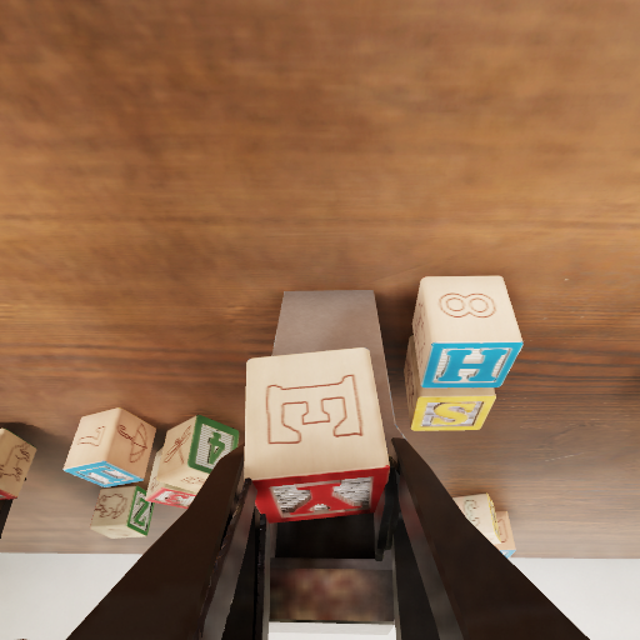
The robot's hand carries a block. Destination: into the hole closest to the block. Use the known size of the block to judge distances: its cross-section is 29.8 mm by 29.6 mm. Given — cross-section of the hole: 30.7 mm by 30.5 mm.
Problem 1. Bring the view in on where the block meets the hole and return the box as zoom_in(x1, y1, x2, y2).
zoom_in(240, 320, 510, 590)
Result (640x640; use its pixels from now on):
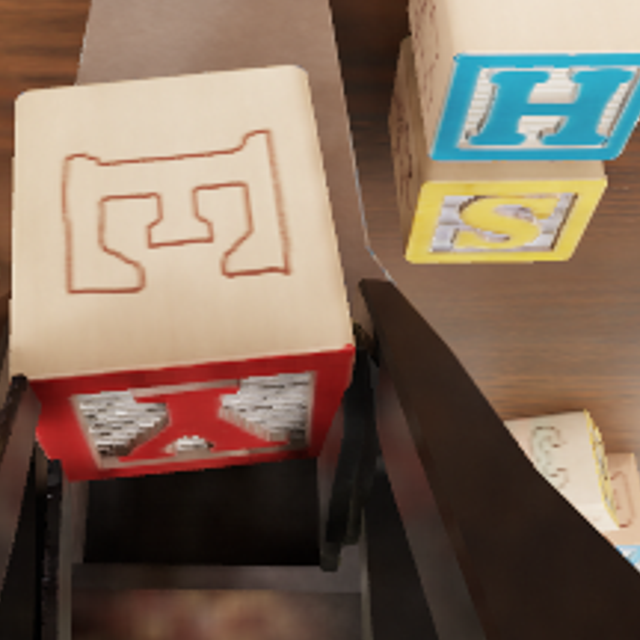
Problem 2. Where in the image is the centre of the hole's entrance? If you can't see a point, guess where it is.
(202, 420)
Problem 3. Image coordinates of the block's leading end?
(188, 333)
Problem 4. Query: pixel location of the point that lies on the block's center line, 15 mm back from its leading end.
(180, 276)
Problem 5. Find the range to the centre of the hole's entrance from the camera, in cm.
13.8 cm
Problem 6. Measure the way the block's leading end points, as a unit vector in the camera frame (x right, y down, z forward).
[0.06, 0.62, 0.78]
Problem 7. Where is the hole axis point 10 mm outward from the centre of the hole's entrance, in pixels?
(198, 390)
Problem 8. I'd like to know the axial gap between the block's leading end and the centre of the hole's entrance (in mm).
10.0
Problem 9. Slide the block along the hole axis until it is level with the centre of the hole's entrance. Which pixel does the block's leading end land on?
(192, 365)
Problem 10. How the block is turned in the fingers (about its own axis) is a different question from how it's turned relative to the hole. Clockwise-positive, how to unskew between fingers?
+6°
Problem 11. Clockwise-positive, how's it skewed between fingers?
-6°
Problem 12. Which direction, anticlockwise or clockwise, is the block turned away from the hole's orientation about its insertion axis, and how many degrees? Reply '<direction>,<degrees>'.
anticlockwise,6
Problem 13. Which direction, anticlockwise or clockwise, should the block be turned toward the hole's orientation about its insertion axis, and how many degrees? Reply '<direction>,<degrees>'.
clockwise,6
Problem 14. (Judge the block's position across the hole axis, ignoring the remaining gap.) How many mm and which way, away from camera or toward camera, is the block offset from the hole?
6.6 mm away from the camera.
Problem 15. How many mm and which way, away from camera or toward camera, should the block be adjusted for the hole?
6.6 mm toward the camera.
